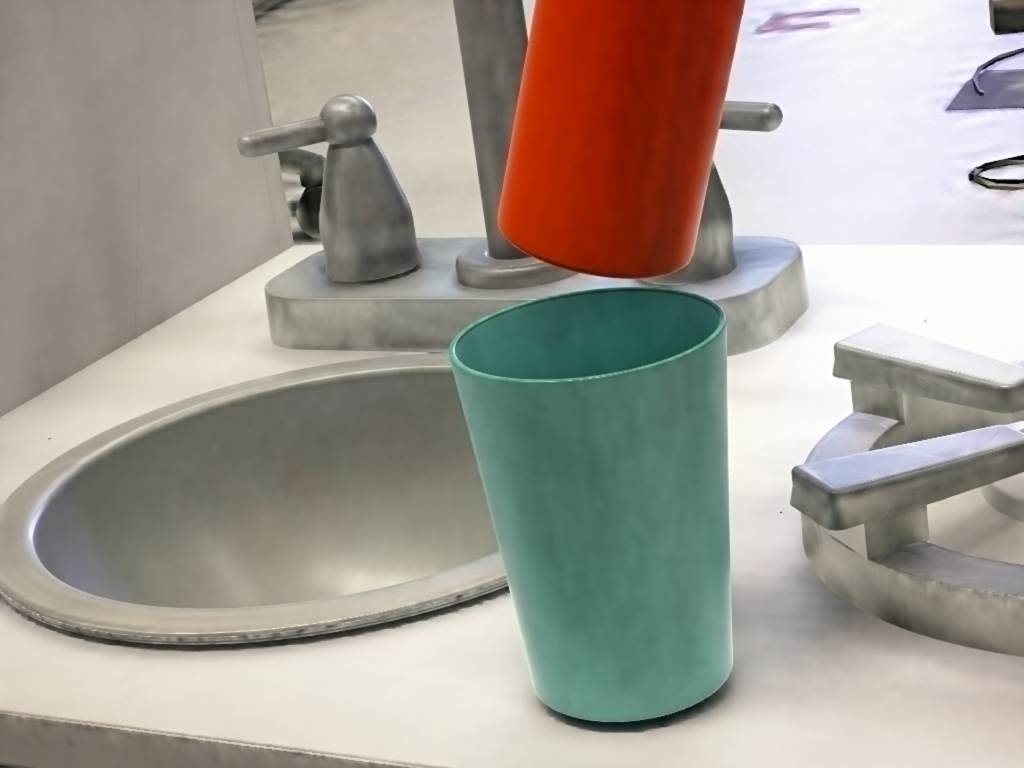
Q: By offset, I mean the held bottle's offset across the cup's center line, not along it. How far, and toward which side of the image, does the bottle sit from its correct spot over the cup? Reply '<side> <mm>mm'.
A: right 3.5mm
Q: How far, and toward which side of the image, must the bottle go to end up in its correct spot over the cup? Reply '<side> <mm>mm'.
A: left 3.5mm
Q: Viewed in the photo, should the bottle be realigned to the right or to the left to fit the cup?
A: Left
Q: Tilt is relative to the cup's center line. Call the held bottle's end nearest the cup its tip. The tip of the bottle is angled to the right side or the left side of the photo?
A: It is angled to the left side.
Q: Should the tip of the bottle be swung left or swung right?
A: It should be swung right.
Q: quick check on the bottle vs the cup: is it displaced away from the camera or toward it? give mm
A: away from the camera, 9.9 mm
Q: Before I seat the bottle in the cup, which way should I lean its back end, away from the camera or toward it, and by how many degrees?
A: Away from the camera, by 6 degrees.
